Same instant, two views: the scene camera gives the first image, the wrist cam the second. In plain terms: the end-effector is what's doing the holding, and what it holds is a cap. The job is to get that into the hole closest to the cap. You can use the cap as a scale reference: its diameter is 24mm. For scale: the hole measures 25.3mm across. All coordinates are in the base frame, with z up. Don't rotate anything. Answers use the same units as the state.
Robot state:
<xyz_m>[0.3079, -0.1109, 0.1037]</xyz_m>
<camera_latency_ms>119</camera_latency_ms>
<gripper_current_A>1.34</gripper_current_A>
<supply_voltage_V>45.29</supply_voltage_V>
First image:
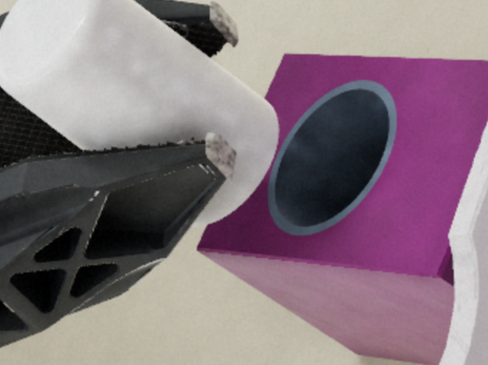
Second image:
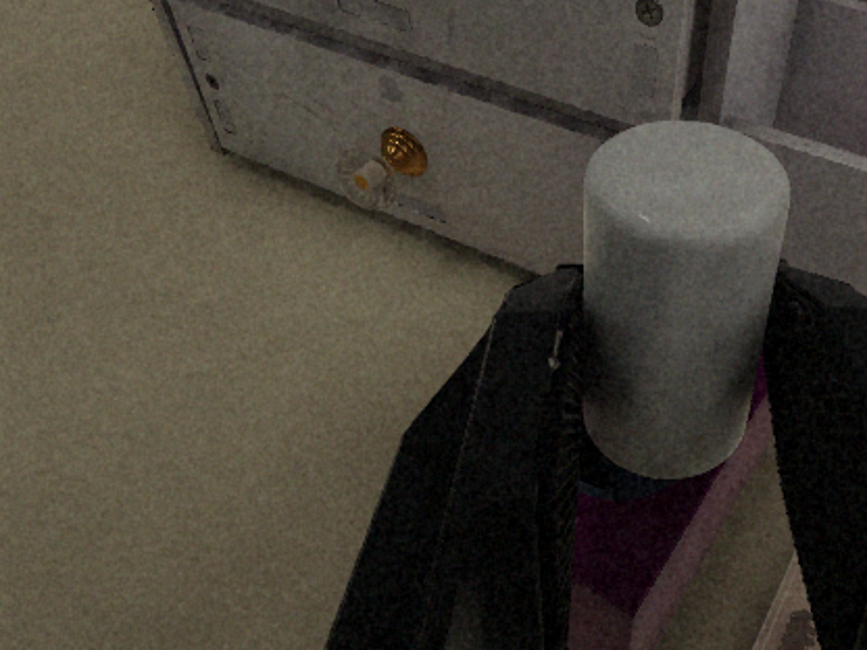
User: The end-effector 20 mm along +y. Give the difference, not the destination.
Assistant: [0.0000, 0.0200, 0.0000]
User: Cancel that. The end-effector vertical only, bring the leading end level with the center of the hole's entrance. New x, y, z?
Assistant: [0.3079, -0.1109, 0.0873]
